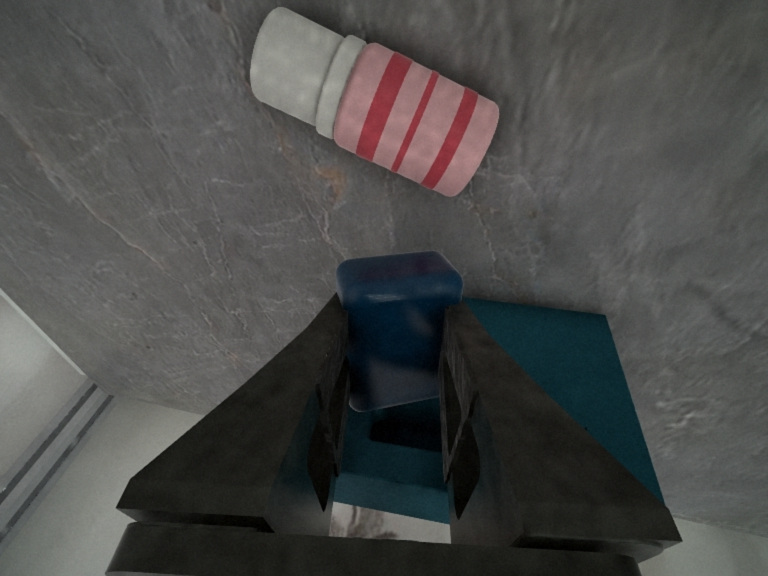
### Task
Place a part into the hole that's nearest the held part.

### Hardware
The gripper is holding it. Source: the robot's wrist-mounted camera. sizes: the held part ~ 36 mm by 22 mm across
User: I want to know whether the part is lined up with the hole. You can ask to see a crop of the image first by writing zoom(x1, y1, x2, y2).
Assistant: zoom(170, 240, 470, 540)
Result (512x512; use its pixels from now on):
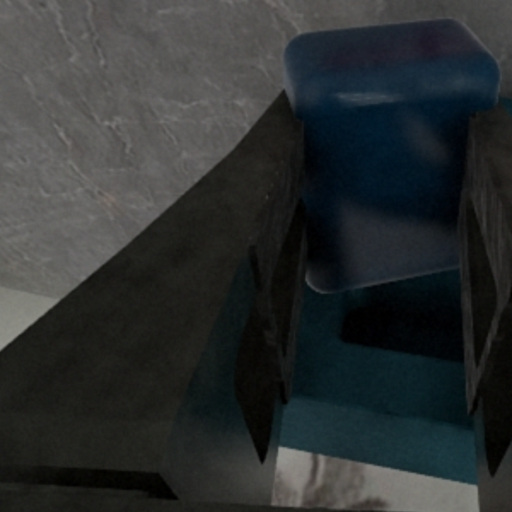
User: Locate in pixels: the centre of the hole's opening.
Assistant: (414, 303)
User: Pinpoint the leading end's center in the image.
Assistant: (382, 251)
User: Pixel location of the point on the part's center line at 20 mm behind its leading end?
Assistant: (385, 177)
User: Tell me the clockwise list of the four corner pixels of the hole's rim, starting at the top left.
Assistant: (344, 246), (498, 270), (495, 368), (324, 338)
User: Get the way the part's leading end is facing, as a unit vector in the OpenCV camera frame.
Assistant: [-0.01, 0.86, 0.51]
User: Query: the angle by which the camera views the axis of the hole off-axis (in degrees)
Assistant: 27
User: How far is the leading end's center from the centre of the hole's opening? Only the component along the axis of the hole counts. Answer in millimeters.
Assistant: 17.3 mm
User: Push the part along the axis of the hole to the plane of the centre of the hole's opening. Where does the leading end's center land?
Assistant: (381, 290)
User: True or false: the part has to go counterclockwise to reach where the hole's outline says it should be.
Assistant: False.
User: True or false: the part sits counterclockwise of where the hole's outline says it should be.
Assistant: True.
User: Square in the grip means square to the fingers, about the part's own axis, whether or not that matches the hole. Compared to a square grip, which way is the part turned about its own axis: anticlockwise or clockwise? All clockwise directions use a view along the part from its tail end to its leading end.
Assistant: Anticlockwise
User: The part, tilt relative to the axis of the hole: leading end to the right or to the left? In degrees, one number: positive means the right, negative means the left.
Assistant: 1
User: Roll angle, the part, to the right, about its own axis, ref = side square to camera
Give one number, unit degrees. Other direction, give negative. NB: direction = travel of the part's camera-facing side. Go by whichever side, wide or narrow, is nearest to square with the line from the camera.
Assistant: 18
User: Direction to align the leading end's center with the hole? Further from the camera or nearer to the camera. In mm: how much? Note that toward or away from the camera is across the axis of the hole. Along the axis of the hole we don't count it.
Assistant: 2.3 mm nearer
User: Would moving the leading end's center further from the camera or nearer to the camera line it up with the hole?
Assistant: Nearer
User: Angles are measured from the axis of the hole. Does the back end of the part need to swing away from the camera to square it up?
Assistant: No
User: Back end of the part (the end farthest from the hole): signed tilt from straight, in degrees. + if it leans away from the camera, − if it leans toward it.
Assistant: 14°
